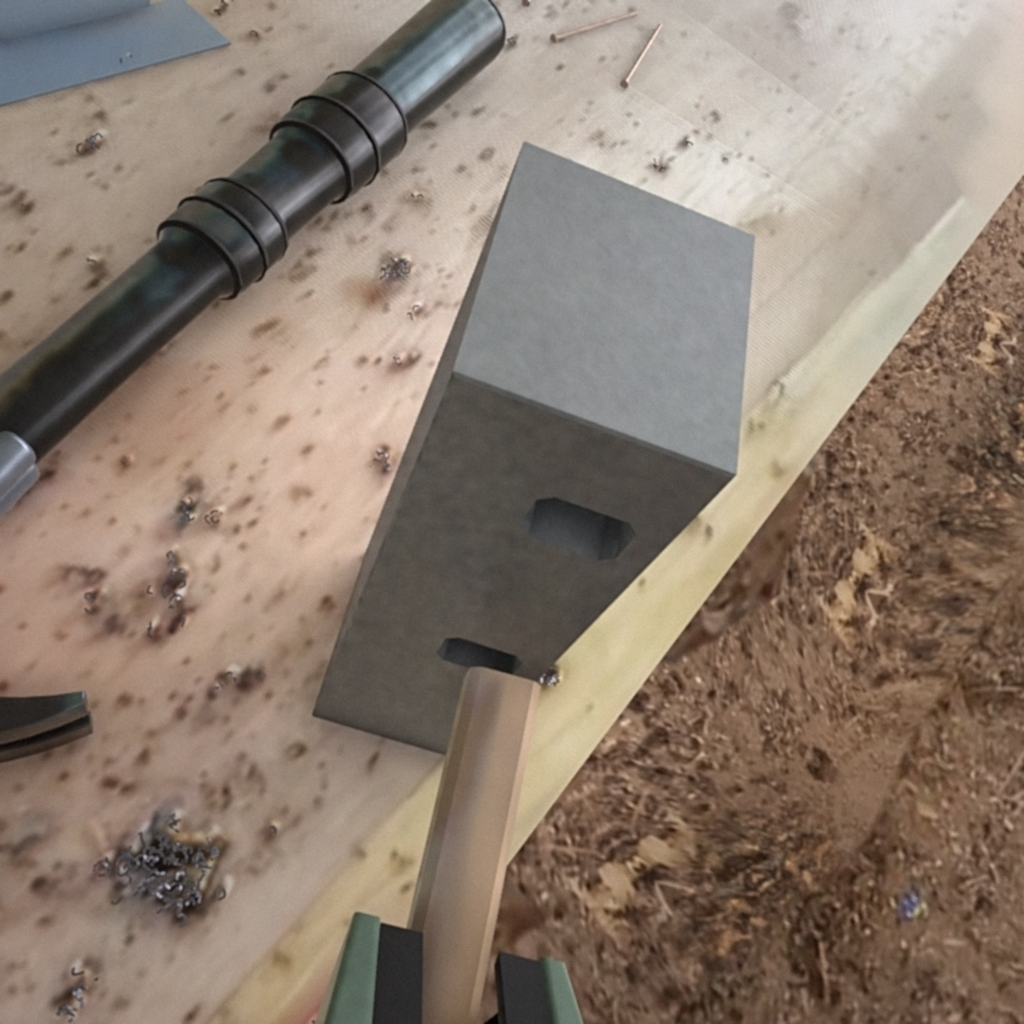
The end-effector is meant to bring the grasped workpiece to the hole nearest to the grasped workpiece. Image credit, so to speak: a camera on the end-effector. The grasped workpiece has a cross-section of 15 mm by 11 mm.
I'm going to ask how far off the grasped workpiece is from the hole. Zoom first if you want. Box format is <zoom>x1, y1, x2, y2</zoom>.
<zoom>330, 580, 700, 950</zoom>
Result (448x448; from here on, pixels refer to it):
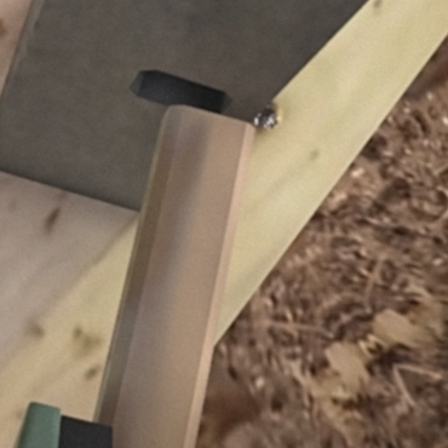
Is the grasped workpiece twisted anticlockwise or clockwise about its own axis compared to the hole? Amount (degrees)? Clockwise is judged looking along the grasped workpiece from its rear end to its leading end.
anticlockwise, 3 deg
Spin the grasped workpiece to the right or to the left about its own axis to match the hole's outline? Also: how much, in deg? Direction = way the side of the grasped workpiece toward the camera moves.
right, 3 deg
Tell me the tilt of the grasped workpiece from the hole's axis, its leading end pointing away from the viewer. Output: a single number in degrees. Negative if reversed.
-5
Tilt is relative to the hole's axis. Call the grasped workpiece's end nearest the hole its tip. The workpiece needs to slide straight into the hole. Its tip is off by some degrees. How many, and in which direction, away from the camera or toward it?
5 degrees, toward the camera.
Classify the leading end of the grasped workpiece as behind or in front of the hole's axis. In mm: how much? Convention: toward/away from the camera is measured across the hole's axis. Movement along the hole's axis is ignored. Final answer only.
in front, 5.6 mm
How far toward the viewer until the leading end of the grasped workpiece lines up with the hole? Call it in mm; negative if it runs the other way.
-5.6
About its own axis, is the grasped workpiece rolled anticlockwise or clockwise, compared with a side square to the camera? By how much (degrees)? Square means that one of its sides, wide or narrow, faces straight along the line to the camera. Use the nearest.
clockwise, 9 deg
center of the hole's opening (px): (180, 94)
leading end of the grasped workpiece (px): (208, 122)
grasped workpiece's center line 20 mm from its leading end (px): (183, 238)
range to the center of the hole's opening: 20.5 cm
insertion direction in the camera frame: [0.19, -0.81, 0.55]
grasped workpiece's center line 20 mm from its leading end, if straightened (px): (184, 235)
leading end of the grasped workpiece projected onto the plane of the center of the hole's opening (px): (215, 88)
